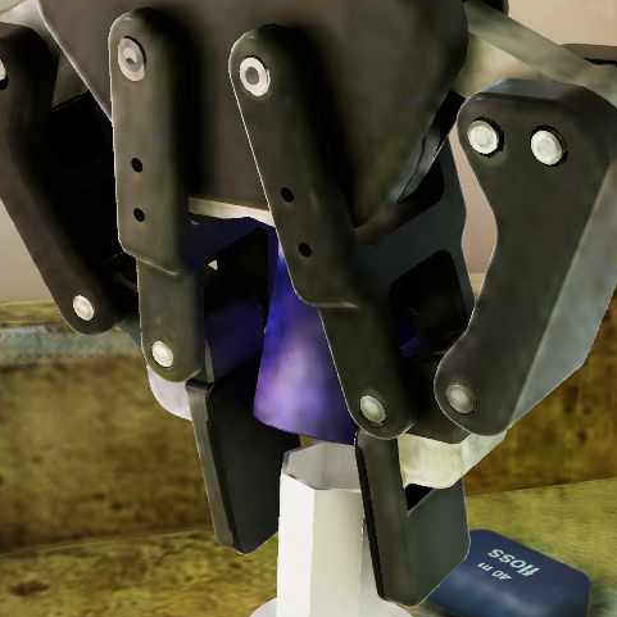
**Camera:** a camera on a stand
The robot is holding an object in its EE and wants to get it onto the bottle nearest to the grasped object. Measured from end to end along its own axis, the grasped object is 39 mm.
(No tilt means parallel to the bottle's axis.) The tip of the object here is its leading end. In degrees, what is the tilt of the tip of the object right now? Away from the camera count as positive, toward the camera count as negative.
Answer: -14.0°
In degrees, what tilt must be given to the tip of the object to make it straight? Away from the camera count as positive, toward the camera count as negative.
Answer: +14.0°
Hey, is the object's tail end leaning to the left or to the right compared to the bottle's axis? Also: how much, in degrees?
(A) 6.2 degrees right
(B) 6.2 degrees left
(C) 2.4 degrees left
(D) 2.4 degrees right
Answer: A
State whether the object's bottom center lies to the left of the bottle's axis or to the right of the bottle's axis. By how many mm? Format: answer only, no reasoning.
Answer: Right, 0.5 mm
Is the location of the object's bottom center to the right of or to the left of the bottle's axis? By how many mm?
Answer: Right, 0.5 mm
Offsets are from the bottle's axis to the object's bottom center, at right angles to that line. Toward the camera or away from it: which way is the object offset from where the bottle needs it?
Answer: Away
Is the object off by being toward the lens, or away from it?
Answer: Away from the lens, 2.2 mm.
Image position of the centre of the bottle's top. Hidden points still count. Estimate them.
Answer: (341, 465)
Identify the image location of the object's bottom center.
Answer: (345, 428)
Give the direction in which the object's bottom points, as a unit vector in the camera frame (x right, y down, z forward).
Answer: [-0.17, 0.97, 0.18]
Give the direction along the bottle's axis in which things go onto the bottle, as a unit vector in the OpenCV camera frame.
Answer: [-0.07, 0.91, 0.42]
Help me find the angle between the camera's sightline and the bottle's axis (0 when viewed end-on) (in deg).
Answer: 65.1 degrees
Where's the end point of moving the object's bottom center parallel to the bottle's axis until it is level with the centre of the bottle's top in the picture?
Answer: (344, 460)
